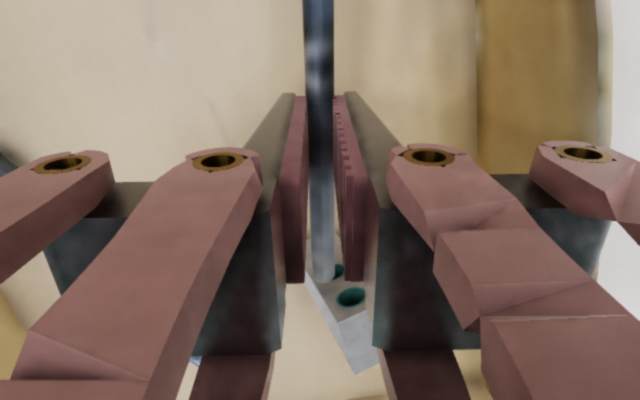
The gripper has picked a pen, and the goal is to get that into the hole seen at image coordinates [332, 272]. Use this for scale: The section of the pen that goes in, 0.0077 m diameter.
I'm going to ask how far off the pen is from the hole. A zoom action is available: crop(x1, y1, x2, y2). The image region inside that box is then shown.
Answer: crop(250, 180, 390, 320)
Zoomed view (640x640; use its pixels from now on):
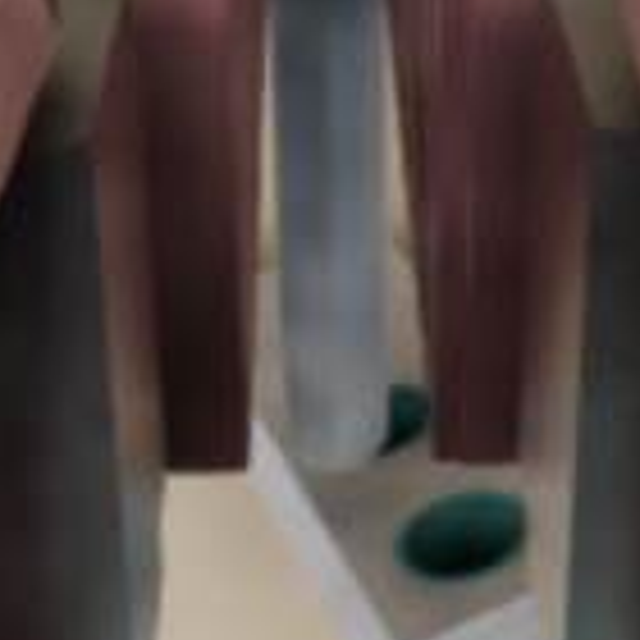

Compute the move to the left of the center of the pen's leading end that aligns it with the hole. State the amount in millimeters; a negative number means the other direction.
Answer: -3.6

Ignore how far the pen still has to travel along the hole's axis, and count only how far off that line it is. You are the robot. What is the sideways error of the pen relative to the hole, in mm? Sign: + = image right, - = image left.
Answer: -3.6 mm

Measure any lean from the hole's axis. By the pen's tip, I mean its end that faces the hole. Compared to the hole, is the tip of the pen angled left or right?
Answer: Left.

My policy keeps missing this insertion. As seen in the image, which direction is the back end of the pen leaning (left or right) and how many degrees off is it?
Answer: Right, 14 degrees

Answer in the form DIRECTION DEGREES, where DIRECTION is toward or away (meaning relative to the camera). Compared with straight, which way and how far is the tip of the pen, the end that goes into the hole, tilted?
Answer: away 6

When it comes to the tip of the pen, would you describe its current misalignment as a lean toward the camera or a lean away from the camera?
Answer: Away

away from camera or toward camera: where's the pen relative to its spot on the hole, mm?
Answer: toward camera, 6.4 mm

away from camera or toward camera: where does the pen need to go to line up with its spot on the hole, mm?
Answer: away from camera, 6.4 mm
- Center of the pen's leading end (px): [335, 444]
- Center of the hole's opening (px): [379, 421]
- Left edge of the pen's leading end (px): [283, 451]
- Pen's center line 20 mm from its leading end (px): [331, 207]
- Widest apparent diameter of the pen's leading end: 105 px
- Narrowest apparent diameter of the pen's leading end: 65 px
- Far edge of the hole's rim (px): [369, 394]
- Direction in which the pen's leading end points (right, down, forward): [0.02, 0.90, 0.44]
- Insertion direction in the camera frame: [0.28, 0.89, 0.36]
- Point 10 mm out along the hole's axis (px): [343, 312]
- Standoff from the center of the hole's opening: 3.3 mm
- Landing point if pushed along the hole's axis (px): [347, 480]
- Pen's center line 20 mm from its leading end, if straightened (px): [256, 208]
